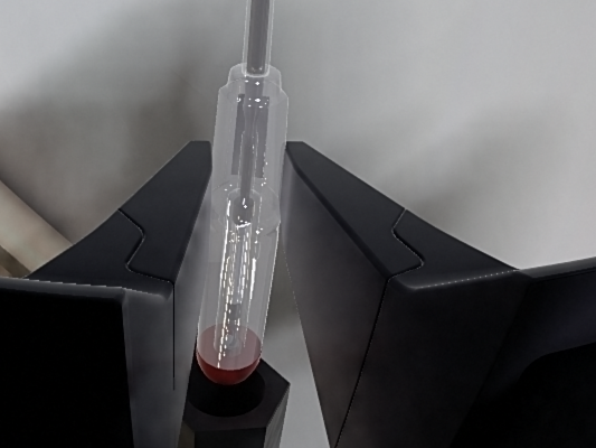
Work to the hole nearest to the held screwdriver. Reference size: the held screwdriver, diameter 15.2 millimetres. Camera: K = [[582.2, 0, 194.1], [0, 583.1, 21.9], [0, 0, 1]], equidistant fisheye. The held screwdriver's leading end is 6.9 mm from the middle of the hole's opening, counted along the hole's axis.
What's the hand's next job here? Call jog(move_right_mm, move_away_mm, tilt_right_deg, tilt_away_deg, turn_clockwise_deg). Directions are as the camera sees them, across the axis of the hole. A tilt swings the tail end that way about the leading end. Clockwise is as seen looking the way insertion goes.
jog(-0.1, -0.5, -2, 5, 0)
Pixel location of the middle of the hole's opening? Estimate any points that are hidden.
(224, 387)
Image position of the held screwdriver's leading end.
(226, 367)
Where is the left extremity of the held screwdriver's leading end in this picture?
(200, 365)
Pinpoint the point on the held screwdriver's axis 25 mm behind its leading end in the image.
(234, 297)
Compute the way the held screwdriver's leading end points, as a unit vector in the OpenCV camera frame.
[-0.03, 0.95, 0.30]
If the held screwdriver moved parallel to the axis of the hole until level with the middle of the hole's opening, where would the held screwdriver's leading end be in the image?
(225, 385)
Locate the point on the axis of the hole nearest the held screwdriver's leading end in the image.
(226, 369)
